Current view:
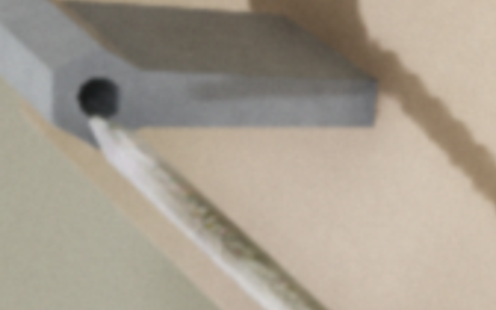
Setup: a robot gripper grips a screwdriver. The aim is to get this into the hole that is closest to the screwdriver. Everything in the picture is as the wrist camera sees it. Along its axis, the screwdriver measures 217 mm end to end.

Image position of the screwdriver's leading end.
(96, 122)
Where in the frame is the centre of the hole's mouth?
(100, 98)
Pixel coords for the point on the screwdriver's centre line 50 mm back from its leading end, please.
(276, 289)
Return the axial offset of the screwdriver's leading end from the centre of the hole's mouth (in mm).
6 mm
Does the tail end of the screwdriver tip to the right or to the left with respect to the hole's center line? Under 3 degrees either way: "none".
right
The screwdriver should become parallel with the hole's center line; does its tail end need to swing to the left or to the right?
left
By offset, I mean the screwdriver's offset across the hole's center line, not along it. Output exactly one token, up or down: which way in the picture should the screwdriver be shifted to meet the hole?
up
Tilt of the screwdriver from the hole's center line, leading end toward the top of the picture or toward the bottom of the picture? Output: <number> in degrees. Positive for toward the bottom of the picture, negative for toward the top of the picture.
-8
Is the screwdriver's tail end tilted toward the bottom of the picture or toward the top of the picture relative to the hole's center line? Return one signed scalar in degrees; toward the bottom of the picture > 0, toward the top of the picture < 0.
8
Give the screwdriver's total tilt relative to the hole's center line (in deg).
9 degrees
